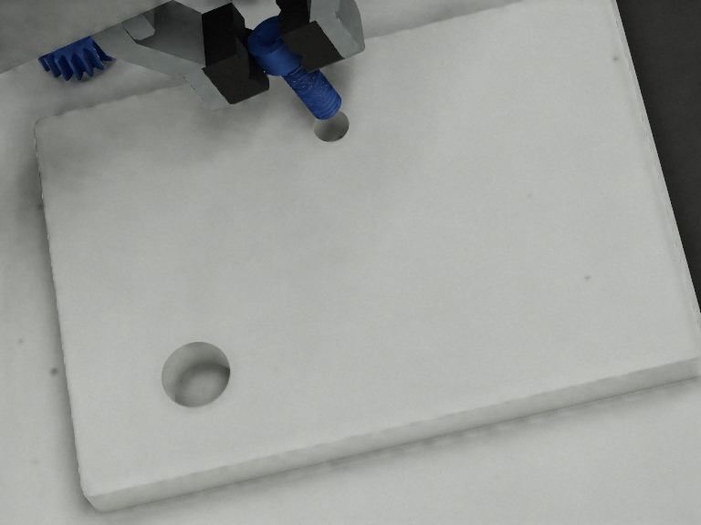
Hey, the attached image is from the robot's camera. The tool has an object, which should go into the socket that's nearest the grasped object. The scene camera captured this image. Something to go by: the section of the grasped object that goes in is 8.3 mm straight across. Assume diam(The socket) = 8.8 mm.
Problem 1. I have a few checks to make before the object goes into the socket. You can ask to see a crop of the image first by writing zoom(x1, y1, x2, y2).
zoom(250, 30, 390, 170)
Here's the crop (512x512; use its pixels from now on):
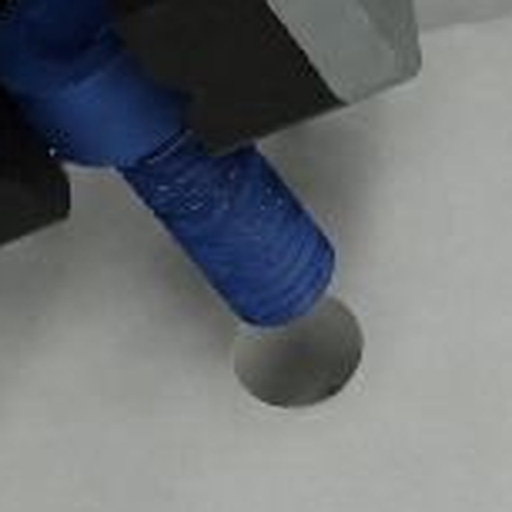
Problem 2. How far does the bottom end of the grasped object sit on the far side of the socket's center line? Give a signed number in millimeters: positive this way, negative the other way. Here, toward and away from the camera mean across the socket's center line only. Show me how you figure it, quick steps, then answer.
Lower end at (284, 280), socket at (297, 348)
Gap along the axis ≈ 6.7 mm
Pushed straight in, it lands at (301, 326)
Its miss has a component of 18.5 px further from the camera
Scale that way ≈ 12.6 px/mm
Offset = 18.5 / 12.6 = 1.5 mm
Answer: 1.5
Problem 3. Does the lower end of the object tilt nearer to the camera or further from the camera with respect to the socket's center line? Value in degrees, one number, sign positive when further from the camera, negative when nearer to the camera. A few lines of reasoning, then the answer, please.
Lower end at (284, 280)
20 mm back along its center line: (136, 100)
If it were straight, that would be at (230, 135)
The difference has a component of 79.1 px further from the camera
At about 12.89 px/mm, that's 79.1 / 12.89 = 6.1 mm
Its top leans asin(6.1 / 20) = 18° that way, so its lower end points nearer to the camera
Answer: -18
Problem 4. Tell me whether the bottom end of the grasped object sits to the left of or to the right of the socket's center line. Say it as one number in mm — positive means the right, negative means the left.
0.8
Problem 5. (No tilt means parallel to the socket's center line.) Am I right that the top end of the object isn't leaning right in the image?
Yes
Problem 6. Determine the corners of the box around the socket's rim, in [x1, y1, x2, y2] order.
[233, 291, 360, 405]
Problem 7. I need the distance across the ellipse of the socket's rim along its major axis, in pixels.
128 px
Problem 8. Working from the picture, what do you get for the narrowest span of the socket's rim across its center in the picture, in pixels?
111 px
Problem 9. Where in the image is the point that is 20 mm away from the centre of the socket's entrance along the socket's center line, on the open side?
(244, 207)
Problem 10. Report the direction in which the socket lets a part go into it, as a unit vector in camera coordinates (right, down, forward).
[0.17, 0.42, 0.89]
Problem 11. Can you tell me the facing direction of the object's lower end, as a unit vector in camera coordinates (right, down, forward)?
[0.48, 0.55, 0.68]
